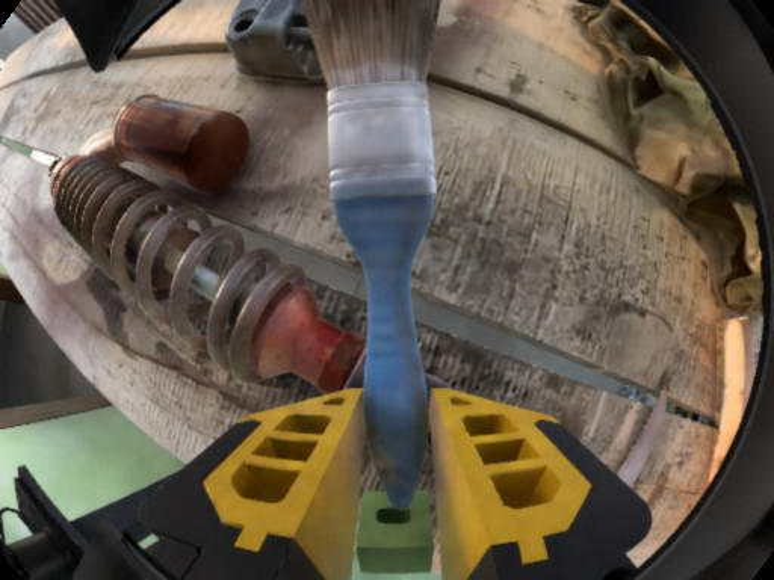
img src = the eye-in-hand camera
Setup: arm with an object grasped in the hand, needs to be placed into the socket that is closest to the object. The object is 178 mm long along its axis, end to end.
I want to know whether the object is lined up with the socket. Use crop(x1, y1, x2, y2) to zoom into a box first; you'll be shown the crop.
crop(330, 420, 490, 580)
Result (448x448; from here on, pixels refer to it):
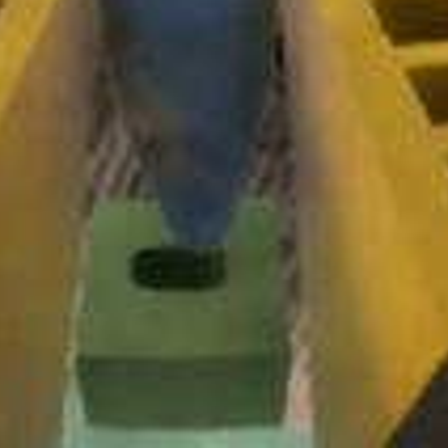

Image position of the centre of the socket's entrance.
(180, 268)

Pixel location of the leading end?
(201, 248)

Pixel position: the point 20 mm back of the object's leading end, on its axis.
(194, 135)

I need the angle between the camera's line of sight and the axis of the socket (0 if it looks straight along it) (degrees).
38.4

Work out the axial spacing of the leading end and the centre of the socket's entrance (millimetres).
7.5

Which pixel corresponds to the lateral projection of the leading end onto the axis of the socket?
(178, 234)

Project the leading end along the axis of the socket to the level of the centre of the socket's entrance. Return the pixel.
(202, 281)

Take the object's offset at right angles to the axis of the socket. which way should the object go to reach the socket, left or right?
left

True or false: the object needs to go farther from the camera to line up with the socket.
True

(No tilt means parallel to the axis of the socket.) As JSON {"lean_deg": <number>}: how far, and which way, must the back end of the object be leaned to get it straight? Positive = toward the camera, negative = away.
{"lean_deg": 3.9}

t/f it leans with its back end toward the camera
false
